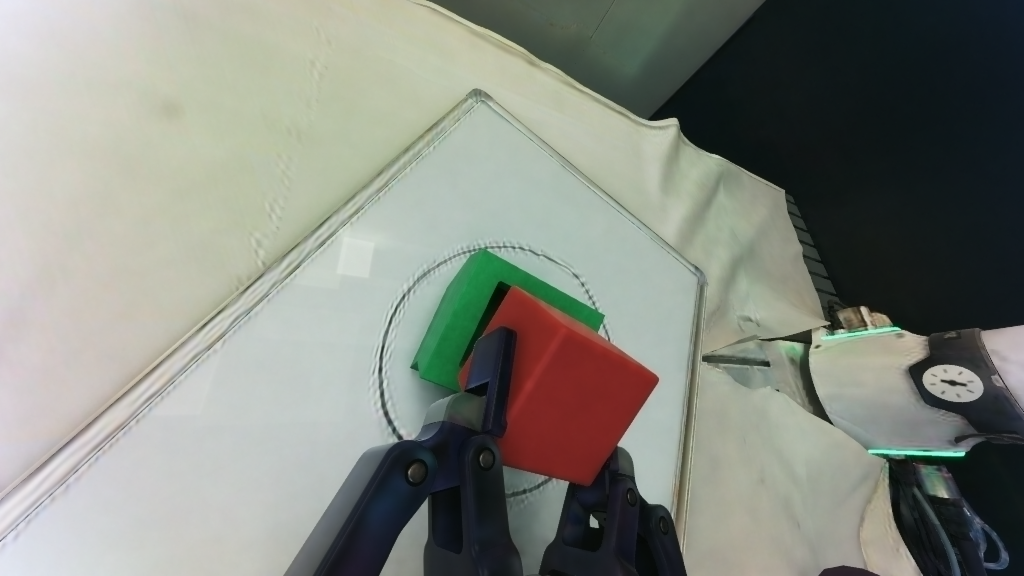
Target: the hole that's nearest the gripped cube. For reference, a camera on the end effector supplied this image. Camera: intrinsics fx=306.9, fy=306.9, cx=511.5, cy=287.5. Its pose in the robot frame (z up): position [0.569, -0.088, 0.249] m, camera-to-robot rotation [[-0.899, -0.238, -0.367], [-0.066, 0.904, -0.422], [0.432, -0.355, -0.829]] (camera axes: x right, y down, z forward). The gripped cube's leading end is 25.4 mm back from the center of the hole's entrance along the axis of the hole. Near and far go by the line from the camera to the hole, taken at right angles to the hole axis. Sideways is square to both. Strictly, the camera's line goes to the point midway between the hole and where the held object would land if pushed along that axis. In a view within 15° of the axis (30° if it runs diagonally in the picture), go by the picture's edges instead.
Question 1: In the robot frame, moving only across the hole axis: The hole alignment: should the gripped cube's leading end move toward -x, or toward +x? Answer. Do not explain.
-x
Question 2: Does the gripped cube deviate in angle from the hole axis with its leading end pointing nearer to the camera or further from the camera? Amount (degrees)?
8.4° nearer
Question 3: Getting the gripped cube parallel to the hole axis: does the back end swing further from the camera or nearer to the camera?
Nearer
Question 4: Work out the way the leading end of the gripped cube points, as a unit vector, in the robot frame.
[0.02, -0.61, -0.79]
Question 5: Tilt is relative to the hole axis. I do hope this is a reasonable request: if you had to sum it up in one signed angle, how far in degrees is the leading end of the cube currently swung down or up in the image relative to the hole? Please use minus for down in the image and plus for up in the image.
+13.5°
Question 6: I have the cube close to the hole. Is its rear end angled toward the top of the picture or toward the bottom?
Bottom
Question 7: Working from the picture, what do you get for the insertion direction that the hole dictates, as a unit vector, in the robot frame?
[-0.06, -0.38, -0.92]
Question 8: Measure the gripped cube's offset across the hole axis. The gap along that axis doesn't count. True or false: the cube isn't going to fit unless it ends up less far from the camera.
False
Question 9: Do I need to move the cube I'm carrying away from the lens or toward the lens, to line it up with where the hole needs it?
I need to move it away from the lens.
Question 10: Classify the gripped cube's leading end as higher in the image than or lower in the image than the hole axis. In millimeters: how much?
2.6 mm lower
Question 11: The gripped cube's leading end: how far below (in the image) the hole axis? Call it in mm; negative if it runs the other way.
+2.6
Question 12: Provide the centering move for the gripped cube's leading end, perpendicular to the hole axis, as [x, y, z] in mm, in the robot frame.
[-5.3, -1.1, 0.8]
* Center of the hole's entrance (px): (518, 341)
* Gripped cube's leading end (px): (525, 350)
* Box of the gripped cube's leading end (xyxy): [455, 283, 588, 406]
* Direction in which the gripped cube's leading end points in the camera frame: [-0.32, -0.27, 0.91]
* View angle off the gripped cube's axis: 35.1°
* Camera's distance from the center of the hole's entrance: 17.8 cm
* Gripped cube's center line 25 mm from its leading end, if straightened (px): (547, 362)
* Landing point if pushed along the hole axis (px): (509, 341)
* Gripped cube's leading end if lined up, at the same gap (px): (536, 349)
